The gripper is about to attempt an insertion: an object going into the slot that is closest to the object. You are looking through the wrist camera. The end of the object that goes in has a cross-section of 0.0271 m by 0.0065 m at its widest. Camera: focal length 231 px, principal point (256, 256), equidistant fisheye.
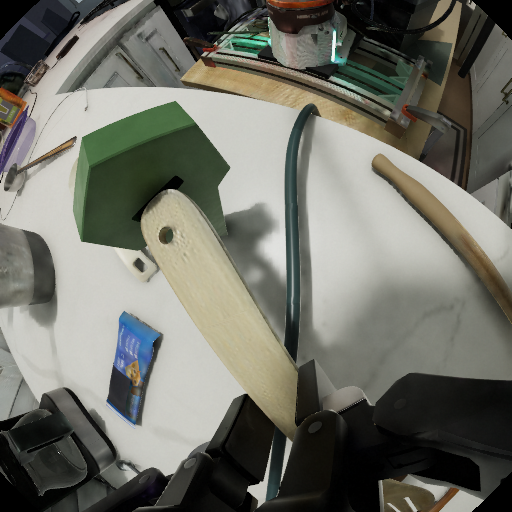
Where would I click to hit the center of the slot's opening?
(157, 200)
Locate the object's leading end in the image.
(156, 198)
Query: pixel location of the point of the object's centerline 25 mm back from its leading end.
(183, 244)
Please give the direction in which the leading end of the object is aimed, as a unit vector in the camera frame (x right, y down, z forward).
[-0.57, -0.82, 0.10]
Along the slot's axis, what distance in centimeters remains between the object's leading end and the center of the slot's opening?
0.2 cm
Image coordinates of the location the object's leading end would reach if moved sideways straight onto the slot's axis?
(159, 203)
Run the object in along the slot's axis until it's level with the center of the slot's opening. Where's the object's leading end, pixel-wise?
(155, 195)
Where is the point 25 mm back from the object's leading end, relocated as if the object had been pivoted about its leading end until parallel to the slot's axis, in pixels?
(181, 242)
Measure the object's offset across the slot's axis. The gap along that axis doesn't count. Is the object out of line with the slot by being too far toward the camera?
Yes
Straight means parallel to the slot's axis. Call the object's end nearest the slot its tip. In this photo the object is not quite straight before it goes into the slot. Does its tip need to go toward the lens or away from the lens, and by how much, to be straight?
Away from the lens, 6.2°
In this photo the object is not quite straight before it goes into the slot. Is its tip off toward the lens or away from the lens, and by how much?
Toward the lens, 6.2°
